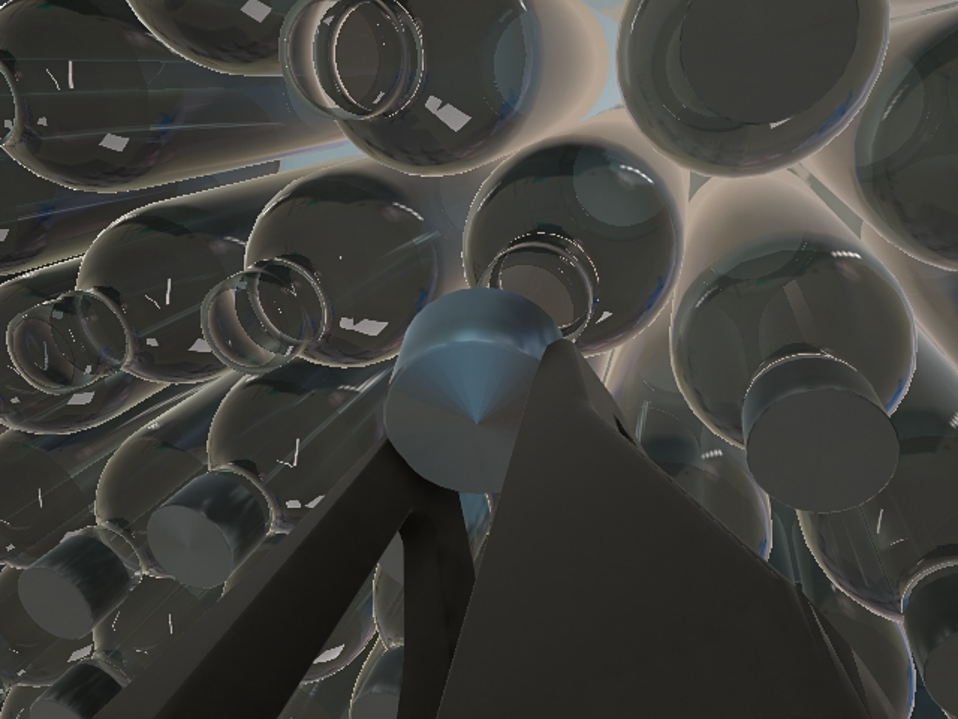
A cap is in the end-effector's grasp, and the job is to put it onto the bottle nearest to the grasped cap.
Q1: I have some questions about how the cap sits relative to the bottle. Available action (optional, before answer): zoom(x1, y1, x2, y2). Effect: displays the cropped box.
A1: zoom(340, 140, 660, 460)
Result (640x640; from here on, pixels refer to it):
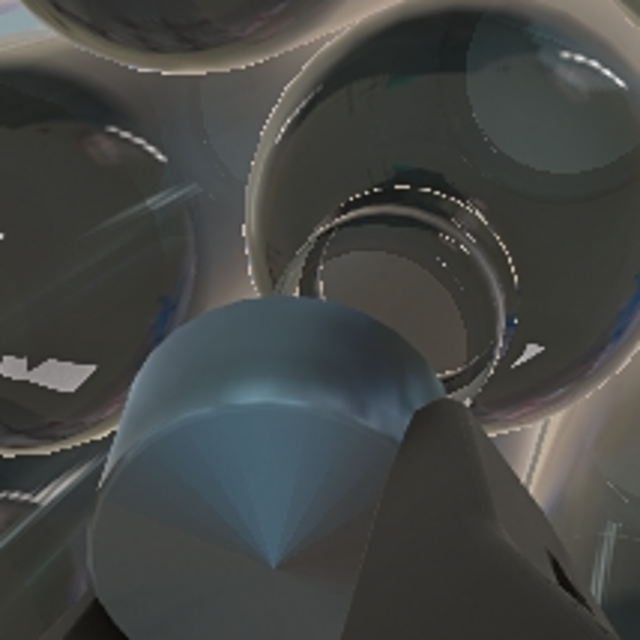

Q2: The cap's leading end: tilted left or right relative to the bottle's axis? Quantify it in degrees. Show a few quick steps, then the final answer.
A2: Leading end at [288, 448]
10 mm back along its center line: [280, 515]
If it were straight, that would be at [253, 495]
The difference has a component of 25.2 px right
At about 12.54 px/mm, that's 25.2 / 12.54 = 2.0 mm
Its back end leans asin(2.0 / 10) = 12° that way, so its leading end points left
Answer: 12 degrees left

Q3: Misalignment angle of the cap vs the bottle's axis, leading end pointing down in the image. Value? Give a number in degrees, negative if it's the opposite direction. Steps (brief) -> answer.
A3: Leading end at [288, 448]
10 mm back along its center line: [280, 515]
If it were straight, that would be at [253, 495]
The difference has a component of 18.6 px down in the image
At about 11.81 px/mm, that's 18.6 / 11.81 = 1.6 mm
Its back end leans asin(1.6 / 10) = 9° that way, so its leading end points up in the image
Answer: -9

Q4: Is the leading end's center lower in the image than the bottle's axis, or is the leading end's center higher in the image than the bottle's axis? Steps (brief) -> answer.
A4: Leading end at [288, 448], bottle at [373, 342]
Gap along the axis ≈ 36.3 mm
Pushed straight on, it lands at [379, 323]
Its miss has a component of 20.2 px up in the image
Scale that way ≈ 9.0 px/mm
Offset = 20.2 / 9.0 = 2.2 mm
Answer: higher

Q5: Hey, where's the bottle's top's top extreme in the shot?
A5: [376, 229]

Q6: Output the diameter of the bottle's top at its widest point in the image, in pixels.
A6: 230

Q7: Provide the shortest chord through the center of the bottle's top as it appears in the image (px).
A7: 213

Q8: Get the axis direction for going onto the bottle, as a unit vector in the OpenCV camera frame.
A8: [0.27, -0.36, 0.89]

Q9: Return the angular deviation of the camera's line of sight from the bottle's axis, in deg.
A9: 21

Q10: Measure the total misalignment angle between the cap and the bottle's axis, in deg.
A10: 15
